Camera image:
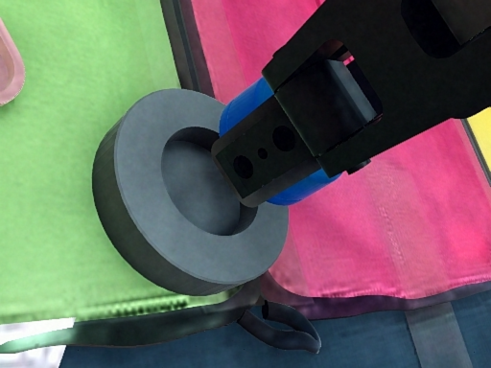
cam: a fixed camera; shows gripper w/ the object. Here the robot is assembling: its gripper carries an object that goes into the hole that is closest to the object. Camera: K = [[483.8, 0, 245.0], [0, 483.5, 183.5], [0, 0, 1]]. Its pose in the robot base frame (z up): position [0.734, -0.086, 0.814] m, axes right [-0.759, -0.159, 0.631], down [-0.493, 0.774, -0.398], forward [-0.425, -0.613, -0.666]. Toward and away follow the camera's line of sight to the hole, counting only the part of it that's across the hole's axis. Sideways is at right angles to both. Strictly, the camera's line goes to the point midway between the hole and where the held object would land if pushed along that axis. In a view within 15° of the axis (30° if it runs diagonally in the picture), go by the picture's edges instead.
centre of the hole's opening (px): (213,179)
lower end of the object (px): (266,151)
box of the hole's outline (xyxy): [161, 126, 258, 235]
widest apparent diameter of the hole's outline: 119 px
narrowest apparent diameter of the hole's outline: 84 px
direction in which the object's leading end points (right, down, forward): [-0.62, 0.40, 0.67]
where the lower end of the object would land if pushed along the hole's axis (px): (222,180)

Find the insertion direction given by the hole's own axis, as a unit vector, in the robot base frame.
[0.00, 0.00, -1.00]

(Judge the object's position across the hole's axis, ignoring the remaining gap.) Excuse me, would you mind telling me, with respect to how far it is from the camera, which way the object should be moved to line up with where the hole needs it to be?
Nearer the camera

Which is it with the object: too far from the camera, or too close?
Too far from the camera, 3.9 mm.

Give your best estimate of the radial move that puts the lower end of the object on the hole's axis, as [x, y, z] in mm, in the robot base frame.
[3.9, 2.1, 0.0]

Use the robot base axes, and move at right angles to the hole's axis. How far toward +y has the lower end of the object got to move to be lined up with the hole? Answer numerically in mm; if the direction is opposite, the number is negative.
2.1

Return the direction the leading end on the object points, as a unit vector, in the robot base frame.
[-0.01, 0.00, -1.00]

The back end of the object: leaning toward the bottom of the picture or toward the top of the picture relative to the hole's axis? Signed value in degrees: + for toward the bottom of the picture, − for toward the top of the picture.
-0.3
